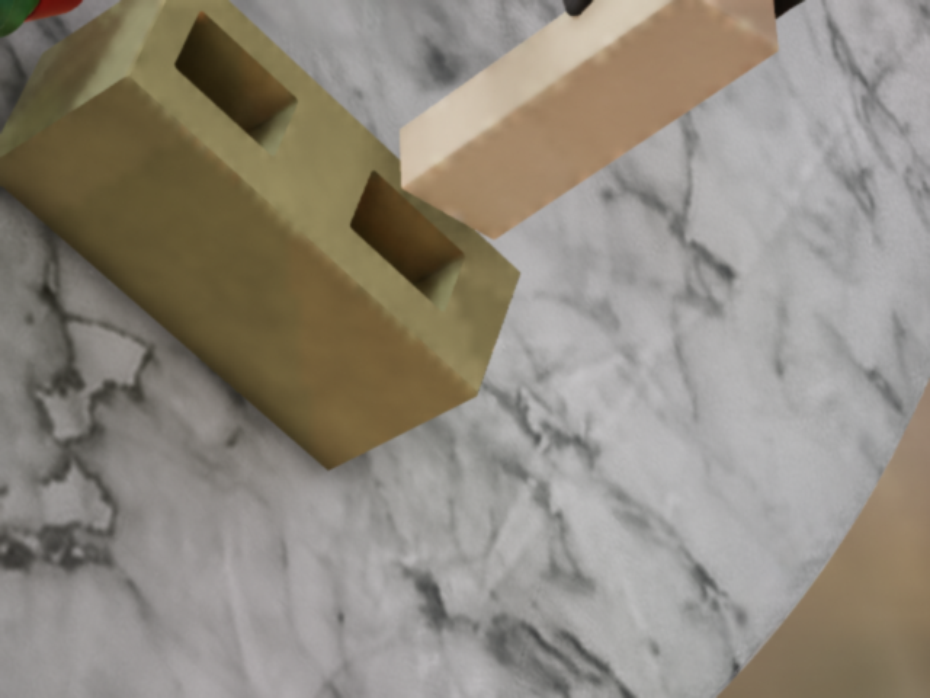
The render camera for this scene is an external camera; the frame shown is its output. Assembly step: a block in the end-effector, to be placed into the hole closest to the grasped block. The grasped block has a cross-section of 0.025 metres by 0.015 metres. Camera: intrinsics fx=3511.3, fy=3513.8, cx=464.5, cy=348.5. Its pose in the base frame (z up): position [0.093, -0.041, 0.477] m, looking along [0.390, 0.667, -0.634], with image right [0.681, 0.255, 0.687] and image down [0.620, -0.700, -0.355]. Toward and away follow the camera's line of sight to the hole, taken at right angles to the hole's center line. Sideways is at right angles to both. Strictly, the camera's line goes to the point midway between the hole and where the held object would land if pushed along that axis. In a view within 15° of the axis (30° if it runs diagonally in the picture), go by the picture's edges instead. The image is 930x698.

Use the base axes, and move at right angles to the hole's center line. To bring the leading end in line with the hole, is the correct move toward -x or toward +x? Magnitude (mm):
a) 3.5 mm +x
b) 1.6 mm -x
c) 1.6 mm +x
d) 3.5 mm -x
a

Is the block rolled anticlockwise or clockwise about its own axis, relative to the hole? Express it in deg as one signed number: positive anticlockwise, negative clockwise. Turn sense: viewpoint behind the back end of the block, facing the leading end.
17

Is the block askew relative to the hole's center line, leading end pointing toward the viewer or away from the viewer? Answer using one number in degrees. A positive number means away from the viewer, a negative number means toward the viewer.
-5

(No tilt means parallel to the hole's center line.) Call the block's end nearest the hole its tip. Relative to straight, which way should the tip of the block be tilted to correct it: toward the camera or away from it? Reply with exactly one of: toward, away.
away

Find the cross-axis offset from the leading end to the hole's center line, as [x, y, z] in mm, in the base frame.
[3.5, -5.8, 0.0]

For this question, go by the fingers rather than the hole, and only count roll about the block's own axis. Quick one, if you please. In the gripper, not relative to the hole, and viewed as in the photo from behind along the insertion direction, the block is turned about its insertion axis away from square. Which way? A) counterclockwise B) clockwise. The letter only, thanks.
A

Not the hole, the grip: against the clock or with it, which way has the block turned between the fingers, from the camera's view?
against

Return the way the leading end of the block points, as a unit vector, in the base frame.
[0.03, -0.10, -0.99]

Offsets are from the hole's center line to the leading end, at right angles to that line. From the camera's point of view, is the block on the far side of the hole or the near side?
The far side

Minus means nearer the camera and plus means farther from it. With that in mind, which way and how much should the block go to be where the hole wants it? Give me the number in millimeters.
-3.6 mm

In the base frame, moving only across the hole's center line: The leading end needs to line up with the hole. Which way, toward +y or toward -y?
-y

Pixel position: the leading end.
[446, 185]

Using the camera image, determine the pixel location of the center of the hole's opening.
[408, 241]

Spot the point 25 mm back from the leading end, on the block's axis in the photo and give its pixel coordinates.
[537, 123]

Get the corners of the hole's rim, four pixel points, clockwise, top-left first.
[372, 168], [466, 255], [444, 313], [348, 226]

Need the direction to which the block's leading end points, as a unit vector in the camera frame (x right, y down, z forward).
[-0.69, 0.44, 0.57]

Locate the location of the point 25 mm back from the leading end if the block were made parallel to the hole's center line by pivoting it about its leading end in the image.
[536, 134]

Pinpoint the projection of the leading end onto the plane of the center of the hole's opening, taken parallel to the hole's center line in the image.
[404, 209]
